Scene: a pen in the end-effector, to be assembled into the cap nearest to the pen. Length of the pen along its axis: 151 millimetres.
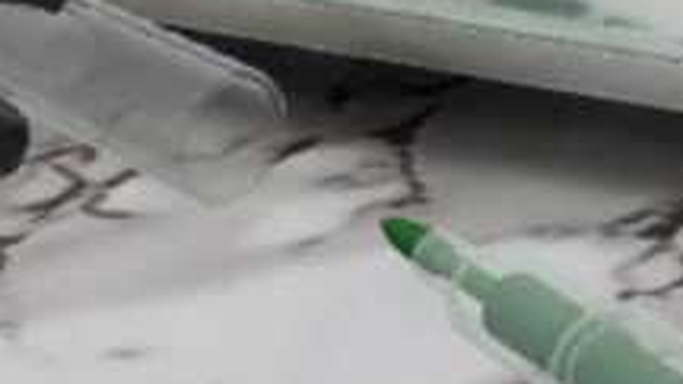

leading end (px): (383, 221)
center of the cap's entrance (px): (232, 139)
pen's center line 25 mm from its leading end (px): (587, 355)
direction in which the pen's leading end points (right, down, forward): [-0.55, -0.35, 0.76]
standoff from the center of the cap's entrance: 17 mm
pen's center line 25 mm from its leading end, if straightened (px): (628, 342)
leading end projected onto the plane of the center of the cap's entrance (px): (227, 144)
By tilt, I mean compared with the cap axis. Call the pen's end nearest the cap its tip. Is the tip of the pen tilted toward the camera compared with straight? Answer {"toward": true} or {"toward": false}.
{"toward": false}
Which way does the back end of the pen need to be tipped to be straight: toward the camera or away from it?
The back end needs to be tipped away from the camera.
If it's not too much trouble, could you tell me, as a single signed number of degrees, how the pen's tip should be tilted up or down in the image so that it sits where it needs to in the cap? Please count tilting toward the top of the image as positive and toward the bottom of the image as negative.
-5°
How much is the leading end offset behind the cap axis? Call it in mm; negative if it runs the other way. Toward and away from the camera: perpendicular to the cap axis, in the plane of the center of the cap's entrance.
0
